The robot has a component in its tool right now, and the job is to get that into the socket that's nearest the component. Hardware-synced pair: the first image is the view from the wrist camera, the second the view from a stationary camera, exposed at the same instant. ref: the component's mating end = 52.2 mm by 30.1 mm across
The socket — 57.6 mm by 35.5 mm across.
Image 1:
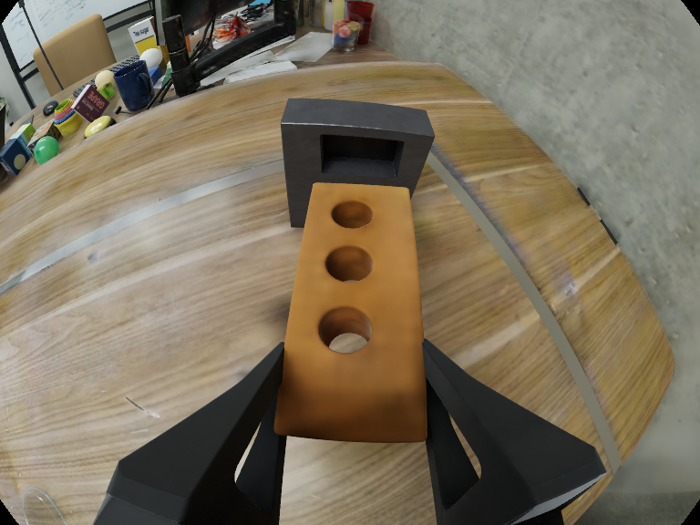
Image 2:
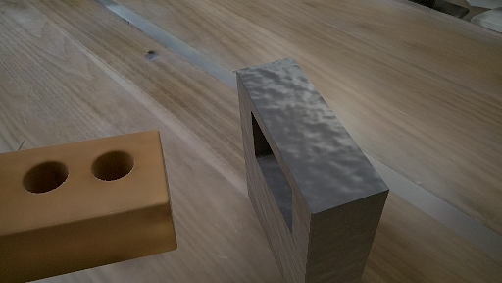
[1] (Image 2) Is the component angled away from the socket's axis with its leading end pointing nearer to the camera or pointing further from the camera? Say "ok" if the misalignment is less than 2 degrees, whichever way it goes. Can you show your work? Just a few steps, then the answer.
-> If it were straight, the component would be seen about 92° from end-on
It's seen about 91° from end-on
Its back end leans 92 - 91 = 1° nearer to the camera, so its leading end points further from the camera
Answer: ok
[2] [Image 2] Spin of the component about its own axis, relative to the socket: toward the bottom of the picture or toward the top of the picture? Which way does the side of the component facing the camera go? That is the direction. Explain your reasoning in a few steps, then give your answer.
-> Across its leading end, its midline runs from [162, 151] to [174, 228]
Matched to the socket, that would run from [162, 147] to [174, 231]
So it's rolled about 5° toward the top of the picture
Answer: Up
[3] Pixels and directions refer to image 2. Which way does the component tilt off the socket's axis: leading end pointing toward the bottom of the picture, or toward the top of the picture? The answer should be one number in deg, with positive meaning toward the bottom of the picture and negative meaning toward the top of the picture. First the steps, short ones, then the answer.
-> Leading end at [168, 185]
50 mm back along its center line: [55, 206]
If it were straight, that would be at [58, 218]
The difference has a component of 11.9 px toward the top of the picture
At about 2.25 px/mm, that's 11.9 / 2.25 = 5.3 mm
Its back end leans asin(5.3 / 50) = 6° that way, so its leading end points toward the bottom of the picture
Answer: 6
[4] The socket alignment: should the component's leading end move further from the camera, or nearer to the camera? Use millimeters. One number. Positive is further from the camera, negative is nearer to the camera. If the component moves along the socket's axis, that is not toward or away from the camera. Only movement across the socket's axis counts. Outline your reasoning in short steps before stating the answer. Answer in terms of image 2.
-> Image 2: leading end at [168, 185], socket at [270, 170]
Image 1: leading end at [361, 204], socket at [361, 157]
Let g be the gap along the axis, d the offset away from image 2's camera, and s the offset downward in image 2
s ≈ -7.2 mm
In image 2 it looks 48.3 mm out along the axis: 0.98 g + 0.21 d = 48.3
In image 1 it looks -0.7 mm across the axis (right is positive): -0.75 d + 0.67 s = -0.7
Solving: g = 50.5 mm, d = -5.5 mm
Answer: 5.5
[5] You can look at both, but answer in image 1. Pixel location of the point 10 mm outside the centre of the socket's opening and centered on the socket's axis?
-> [361, 166]
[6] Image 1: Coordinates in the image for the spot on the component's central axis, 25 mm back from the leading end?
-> [360, 239]
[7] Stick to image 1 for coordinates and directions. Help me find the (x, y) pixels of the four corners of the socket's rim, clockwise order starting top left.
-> [320, 134], [407, 141], [396, 178], [319, 173]
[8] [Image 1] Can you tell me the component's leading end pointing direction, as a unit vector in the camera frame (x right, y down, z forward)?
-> [0.06, -0.82, 0.56]
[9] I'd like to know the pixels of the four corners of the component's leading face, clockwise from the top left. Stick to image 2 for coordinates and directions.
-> [158, 128], [166, 171], [178, 249], [169, 205]
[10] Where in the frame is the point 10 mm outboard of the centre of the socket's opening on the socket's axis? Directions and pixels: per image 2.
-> [252, 176]
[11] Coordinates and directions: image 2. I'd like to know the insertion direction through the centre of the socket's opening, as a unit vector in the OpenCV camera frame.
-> [0.95, -0.27, 0.19]
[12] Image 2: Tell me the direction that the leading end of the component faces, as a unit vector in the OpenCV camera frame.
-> [0.97, -0.16, 0.20]
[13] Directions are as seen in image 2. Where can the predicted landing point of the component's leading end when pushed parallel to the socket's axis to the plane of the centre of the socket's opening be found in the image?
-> [269, 156]
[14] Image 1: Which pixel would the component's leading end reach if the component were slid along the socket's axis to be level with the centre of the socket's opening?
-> [359, 147]
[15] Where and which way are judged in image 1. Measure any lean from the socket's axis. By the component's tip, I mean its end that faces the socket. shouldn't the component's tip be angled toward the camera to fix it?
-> yes
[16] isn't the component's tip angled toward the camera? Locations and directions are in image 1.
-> no
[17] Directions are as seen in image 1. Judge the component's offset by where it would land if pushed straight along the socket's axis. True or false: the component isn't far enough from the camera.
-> True
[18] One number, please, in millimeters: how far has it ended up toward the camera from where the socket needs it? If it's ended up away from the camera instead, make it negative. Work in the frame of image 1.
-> +9.0 mm
